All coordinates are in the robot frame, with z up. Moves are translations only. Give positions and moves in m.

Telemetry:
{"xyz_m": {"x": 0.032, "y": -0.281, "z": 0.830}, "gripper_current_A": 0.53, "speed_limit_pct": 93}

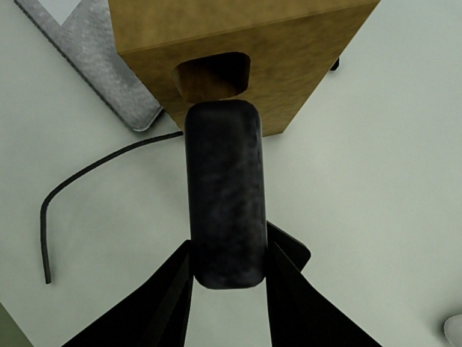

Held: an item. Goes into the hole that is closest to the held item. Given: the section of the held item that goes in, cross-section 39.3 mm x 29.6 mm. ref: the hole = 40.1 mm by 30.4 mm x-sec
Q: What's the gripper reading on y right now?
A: -0.281

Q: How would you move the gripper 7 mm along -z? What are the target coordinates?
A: {"x": 0.032, "y": -0.281, "z": 0.823}
